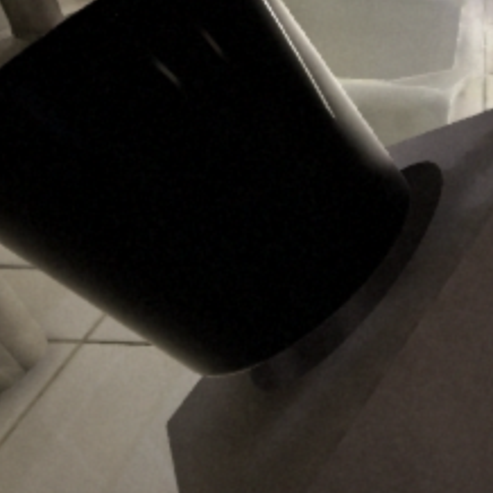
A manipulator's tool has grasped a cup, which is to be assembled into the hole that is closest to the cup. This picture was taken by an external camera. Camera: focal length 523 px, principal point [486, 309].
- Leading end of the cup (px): [304, 270]
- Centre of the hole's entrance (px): [341, 267]
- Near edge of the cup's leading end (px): [346, 309]
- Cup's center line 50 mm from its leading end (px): [135, 101]
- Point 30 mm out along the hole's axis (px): [241, 190]
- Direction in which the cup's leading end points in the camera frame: [0.50, 0.65, 0.57]
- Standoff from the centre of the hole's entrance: 6.7 mm
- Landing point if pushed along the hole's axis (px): [325, 285]
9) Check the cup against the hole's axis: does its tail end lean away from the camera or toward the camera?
Toward
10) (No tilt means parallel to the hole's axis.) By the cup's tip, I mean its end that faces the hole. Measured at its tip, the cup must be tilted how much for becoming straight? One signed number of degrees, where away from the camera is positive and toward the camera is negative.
-5°
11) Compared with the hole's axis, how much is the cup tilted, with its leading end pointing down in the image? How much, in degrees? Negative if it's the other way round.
9
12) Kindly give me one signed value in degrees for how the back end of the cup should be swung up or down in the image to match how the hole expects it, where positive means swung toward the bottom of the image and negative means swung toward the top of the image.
+9°
